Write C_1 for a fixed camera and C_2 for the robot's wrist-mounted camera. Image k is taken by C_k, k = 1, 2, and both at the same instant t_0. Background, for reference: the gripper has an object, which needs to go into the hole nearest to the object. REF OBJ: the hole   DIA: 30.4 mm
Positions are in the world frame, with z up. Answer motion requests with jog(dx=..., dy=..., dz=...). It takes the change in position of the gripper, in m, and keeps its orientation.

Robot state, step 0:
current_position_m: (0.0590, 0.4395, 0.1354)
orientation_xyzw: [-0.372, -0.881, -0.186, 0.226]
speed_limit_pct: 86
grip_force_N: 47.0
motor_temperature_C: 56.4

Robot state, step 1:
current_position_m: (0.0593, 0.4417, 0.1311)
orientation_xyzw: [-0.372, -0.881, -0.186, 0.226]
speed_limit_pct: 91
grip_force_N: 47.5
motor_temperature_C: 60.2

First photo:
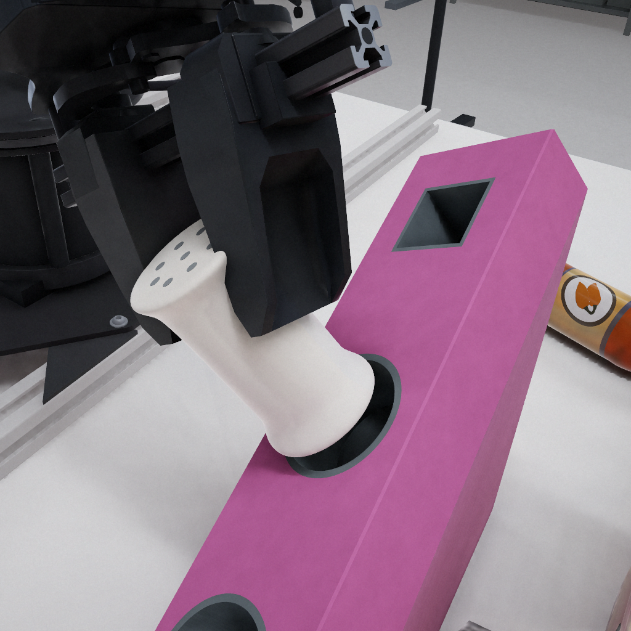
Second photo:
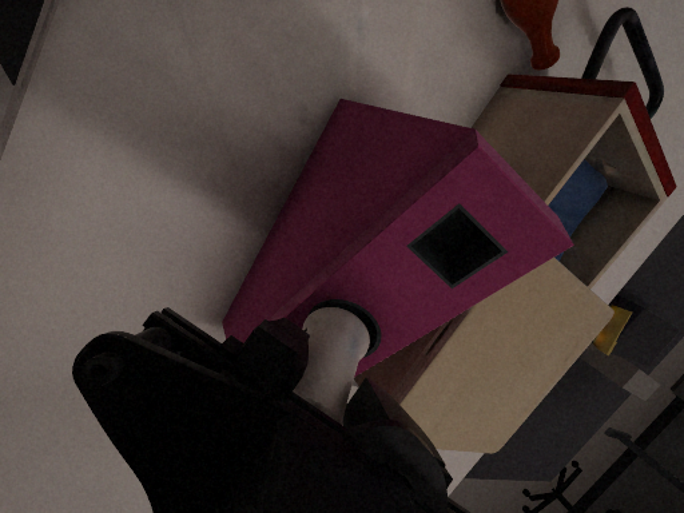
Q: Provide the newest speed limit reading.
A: 91%

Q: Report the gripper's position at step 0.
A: (0.0590, 0.4395, 0.1354)
